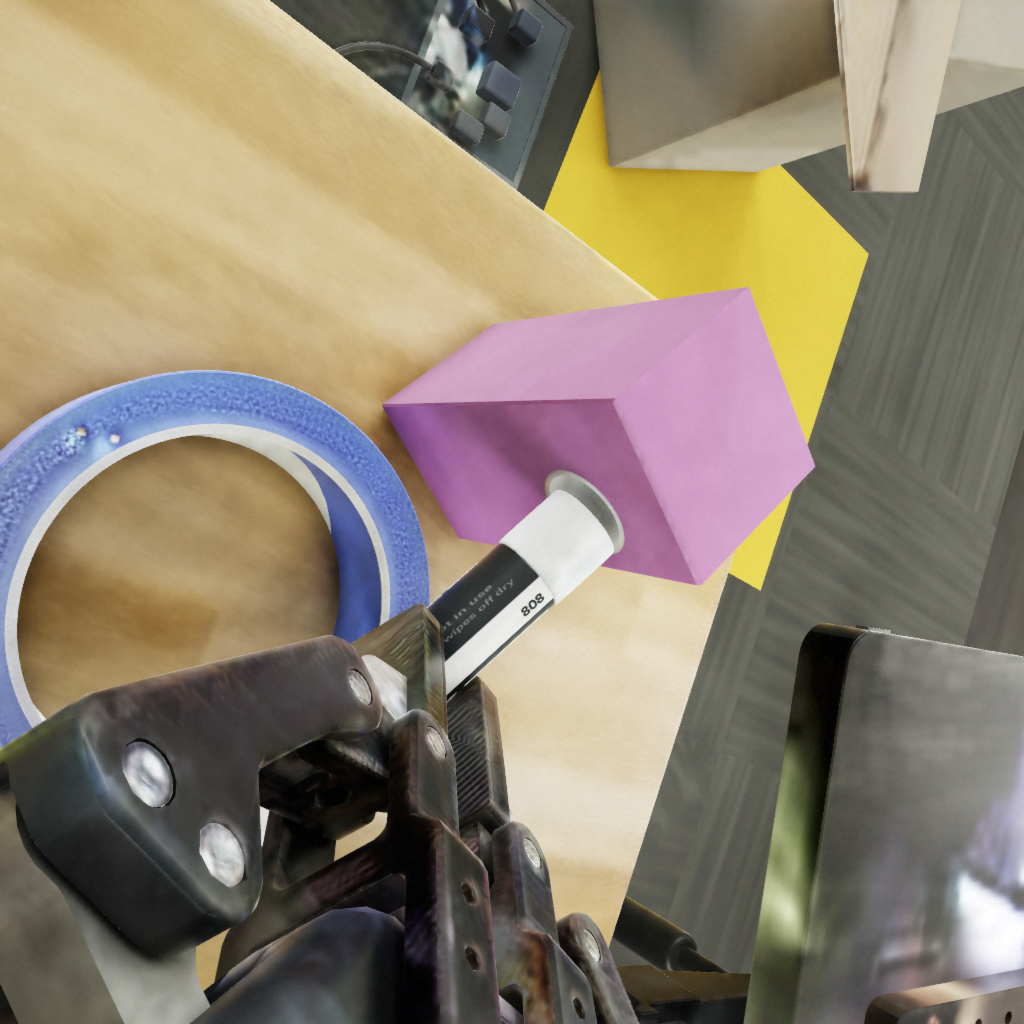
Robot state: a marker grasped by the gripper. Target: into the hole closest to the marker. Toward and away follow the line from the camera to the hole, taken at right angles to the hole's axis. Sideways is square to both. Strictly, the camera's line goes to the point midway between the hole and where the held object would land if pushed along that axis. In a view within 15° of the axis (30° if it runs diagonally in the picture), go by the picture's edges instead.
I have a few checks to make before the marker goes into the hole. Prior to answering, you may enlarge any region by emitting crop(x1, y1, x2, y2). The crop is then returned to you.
crop(350, 430, 670, 750)
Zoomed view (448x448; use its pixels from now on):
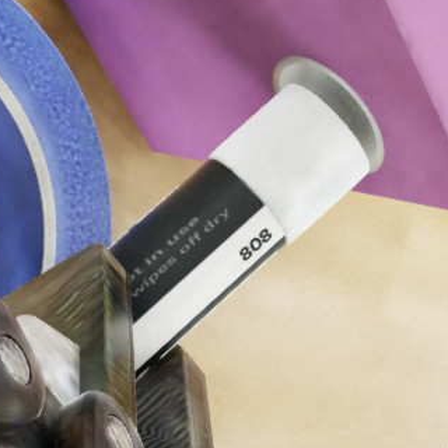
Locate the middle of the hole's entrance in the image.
(326, 116)
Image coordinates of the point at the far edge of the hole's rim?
(305, 136)
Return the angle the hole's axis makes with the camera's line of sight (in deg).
61°
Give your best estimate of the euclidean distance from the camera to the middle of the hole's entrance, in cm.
20.1 cm
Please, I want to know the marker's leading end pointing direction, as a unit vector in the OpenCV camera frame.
[0.73, -0.65, 0.21]
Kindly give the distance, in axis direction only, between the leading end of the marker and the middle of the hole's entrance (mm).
2.8 mm
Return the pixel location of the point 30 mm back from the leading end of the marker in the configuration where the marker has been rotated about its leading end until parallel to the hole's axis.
(191, 252)
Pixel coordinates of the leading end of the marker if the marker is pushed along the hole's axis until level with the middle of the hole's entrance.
(340, 117)
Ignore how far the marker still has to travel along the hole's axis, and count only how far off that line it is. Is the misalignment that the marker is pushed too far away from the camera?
No
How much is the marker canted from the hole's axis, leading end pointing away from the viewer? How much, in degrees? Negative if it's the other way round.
-14
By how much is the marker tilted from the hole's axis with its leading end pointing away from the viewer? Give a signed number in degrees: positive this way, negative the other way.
-14
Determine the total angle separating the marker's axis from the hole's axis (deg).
14°
